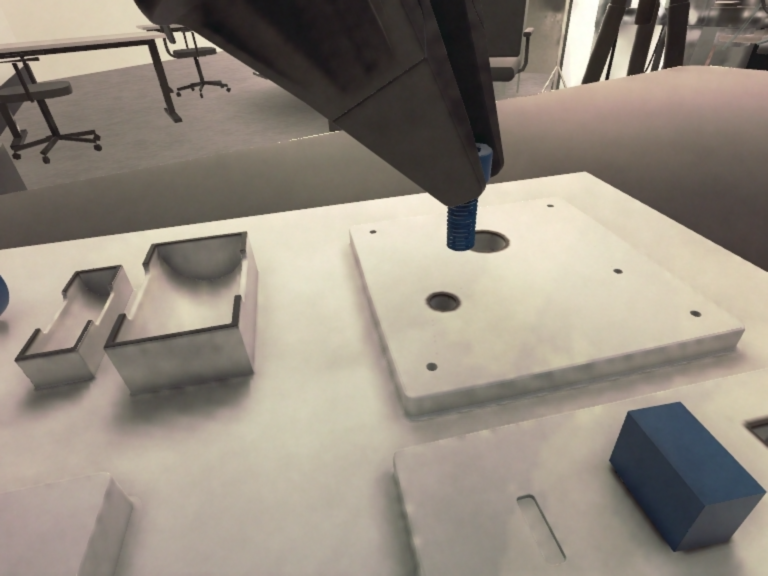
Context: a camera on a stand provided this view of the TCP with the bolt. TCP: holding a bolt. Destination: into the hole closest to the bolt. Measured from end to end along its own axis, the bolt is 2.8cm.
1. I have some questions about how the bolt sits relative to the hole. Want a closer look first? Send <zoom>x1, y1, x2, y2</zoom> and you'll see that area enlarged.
<zoom>320, 140, 610, 430</zoom>
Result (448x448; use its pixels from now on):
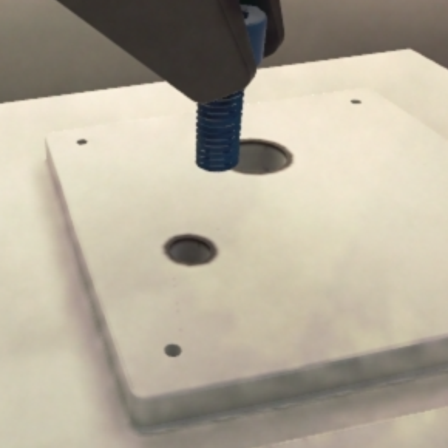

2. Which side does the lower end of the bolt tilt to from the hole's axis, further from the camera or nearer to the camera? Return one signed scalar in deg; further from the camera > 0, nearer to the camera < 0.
+1

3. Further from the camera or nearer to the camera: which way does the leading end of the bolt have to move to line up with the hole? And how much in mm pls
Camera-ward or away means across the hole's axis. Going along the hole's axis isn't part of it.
Further, 13.2 mm

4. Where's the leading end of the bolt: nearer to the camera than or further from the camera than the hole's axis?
Nearer

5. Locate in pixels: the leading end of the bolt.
(216, 162)

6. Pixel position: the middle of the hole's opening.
(190, 249)

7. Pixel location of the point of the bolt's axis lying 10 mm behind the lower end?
(220, 114)

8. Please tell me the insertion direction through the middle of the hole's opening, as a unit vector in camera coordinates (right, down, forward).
[0.05, 0.83, 0.56]

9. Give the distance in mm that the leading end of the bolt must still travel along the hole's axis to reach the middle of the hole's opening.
30.1 mm

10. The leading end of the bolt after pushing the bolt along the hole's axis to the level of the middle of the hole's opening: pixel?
(210, 287)
